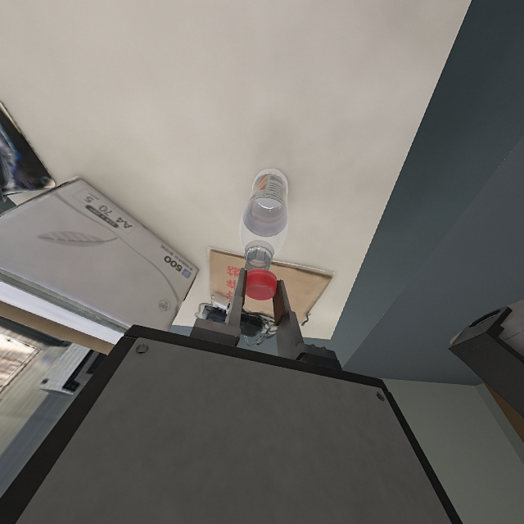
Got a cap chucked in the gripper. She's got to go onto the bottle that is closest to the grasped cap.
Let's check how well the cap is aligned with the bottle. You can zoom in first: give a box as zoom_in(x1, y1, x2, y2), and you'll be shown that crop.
zoom_in(200, 230, 300, 330)
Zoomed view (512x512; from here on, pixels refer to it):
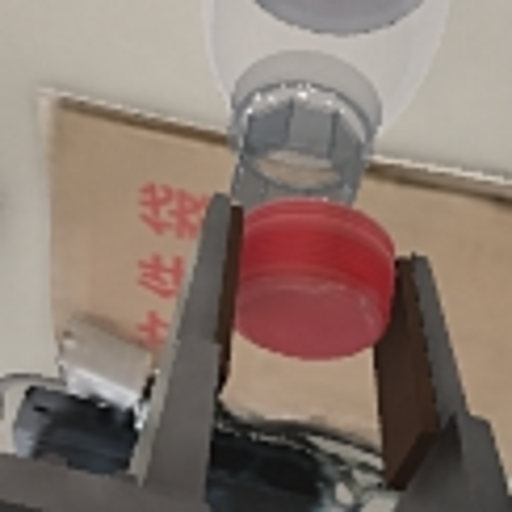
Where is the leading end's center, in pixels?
[315, 245]
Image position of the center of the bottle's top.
[292, 192]
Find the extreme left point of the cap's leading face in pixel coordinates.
[235, 232]
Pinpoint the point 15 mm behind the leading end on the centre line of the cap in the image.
[305, 310]
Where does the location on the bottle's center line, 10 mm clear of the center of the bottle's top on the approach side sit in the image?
[286, 228]
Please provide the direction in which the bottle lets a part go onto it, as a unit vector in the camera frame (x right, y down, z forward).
[0.10, -0.69, 0.72]
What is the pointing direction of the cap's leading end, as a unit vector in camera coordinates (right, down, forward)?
[0.12, -0.77, 0.63]
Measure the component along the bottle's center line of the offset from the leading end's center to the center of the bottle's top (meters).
0.0112 m
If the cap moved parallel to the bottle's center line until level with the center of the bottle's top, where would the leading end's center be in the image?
[320, 204]
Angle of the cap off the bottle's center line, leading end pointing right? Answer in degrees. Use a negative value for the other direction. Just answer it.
1
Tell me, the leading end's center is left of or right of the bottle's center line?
right
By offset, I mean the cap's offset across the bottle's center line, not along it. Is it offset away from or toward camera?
Away
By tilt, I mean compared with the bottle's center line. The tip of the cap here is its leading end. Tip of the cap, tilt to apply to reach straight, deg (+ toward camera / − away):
-7°
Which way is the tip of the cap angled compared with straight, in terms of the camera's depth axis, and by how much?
Toward the camera, 7°
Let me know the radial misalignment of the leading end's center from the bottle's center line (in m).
0.0064 m
